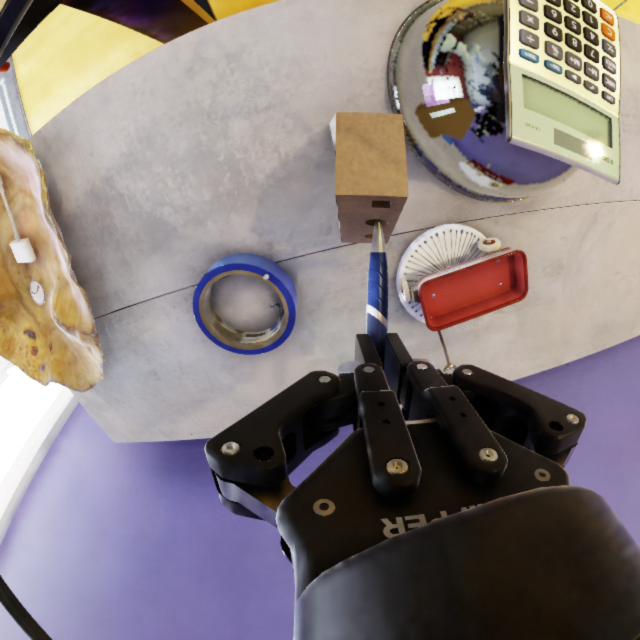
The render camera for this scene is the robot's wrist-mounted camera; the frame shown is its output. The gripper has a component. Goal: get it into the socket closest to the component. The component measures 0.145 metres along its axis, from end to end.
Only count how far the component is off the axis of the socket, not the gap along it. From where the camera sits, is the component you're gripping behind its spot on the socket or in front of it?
In front

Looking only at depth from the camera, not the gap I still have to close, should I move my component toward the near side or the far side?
Toward the far side.

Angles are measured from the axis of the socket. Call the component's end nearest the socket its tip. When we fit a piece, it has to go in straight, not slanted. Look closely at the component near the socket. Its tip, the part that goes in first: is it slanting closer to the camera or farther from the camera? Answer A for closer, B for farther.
A

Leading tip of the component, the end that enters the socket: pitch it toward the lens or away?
Away

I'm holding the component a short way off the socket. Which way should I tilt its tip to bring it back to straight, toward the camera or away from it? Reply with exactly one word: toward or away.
away
